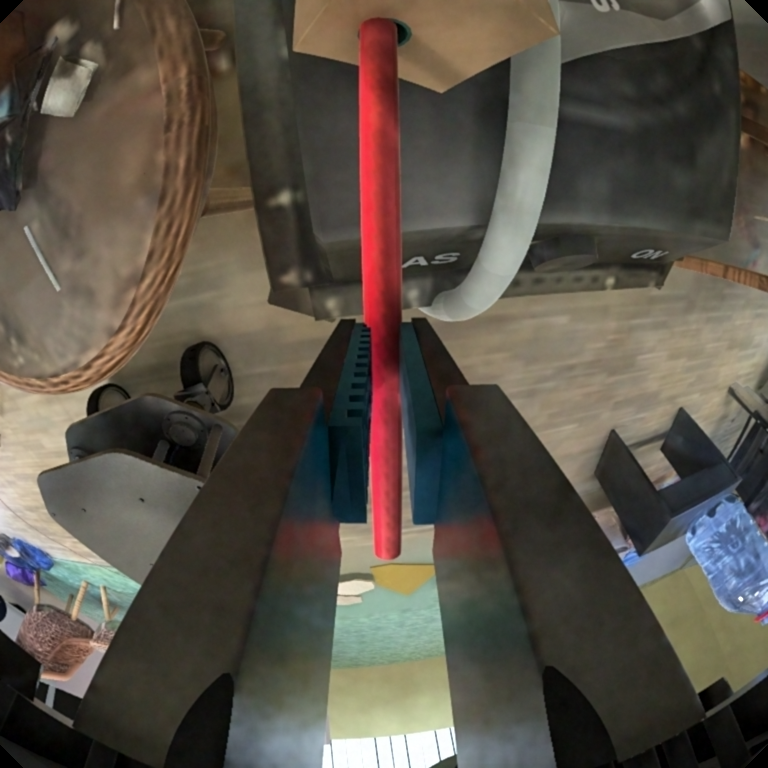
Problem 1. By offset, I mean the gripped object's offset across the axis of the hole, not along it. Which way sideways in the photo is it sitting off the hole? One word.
left
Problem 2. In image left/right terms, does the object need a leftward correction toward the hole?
No
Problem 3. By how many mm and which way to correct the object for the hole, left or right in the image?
2 mm right
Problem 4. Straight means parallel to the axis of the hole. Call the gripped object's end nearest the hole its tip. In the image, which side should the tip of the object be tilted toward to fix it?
Left
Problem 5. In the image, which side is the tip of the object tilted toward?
Right
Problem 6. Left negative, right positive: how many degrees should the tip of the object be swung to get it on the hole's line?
-2°
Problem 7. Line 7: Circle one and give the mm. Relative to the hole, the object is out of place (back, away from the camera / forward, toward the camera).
Forward, toward the camera, 4 mm
